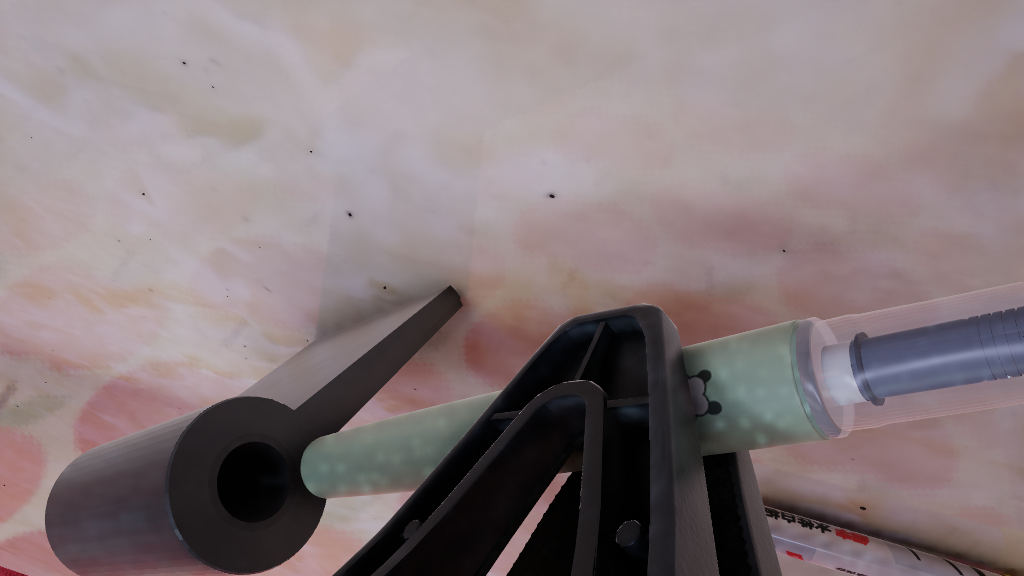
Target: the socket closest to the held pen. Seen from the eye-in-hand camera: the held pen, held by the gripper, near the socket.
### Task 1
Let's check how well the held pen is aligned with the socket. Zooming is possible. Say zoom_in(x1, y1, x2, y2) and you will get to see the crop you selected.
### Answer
zoom_in(140, 186, 530, 576)
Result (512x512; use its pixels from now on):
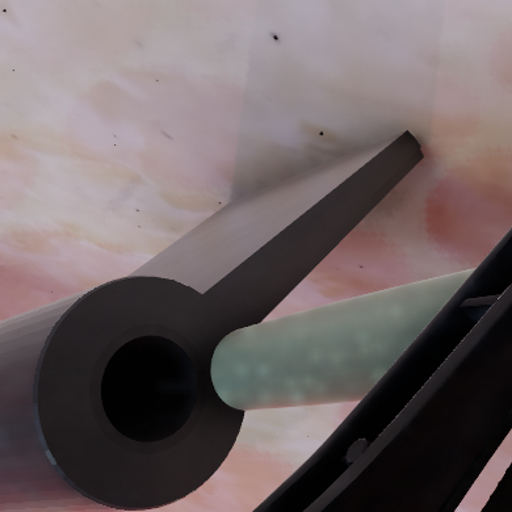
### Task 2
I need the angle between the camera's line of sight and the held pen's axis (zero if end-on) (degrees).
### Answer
36
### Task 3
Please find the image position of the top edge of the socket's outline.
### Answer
(144, 336)
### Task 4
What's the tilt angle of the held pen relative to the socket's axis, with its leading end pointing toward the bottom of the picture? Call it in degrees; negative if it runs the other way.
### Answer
-1
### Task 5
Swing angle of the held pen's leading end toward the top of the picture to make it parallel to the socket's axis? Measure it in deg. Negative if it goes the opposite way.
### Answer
-1
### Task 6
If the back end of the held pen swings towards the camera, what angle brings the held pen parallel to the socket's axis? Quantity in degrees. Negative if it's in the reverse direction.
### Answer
3
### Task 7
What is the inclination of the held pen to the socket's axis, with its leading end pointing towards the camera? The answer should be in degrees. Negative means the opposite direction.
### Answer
3
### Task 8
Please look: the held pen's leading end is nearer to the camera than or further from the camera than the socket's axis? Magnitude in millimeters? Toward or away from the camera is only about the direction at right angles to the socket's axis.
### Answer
10 mm further
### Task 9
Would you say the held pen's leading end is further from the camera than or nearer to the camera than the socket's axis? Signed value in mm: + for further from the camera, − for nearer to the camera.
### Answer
10
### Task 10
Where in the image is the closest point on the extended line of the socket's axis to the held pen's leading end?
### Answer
(168, 384)
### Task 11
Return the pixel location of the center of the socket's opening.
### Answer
(151, 387)
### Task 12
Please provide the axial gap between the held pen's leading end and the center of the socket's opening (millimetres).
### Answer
4
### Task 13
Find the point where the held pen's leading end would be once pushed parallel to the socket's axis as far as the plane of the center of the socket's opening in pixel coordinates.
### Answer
(220, 374)
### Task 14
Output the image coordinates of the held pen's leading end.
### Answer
(238, 370)
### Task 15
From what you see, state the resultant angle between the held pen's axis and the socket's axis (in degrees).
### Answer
3
